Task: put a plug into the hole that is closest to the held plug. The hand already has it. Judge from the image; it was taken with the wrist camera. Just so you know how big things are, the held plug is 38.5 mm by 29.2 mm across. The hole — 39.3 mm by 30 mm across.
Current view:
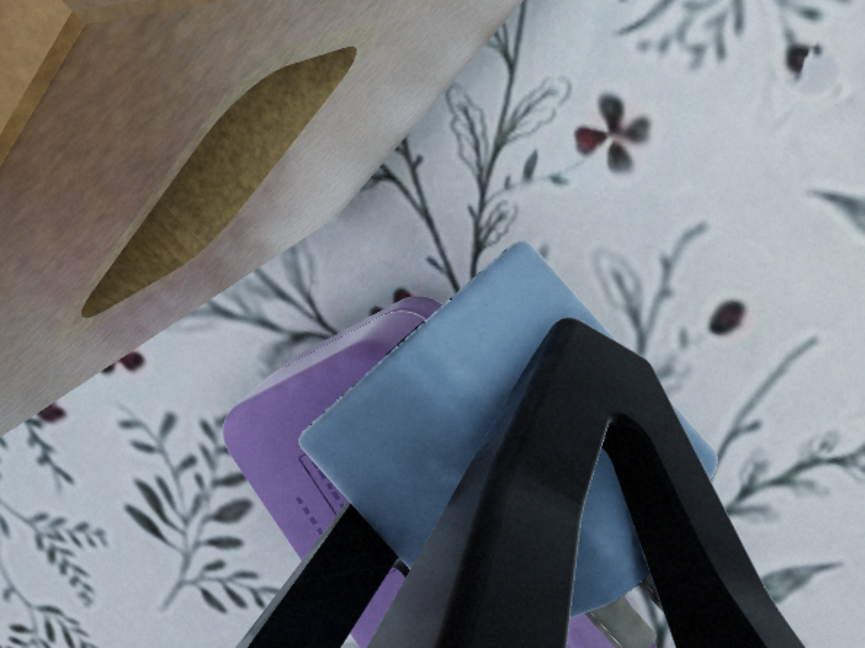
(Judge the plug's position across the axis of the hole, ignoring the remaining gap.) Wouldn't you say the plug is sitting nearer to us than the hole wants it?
No
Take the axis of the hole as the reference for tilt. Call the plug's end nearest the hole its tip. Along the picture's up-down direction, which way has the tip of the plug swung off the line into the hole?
Upward
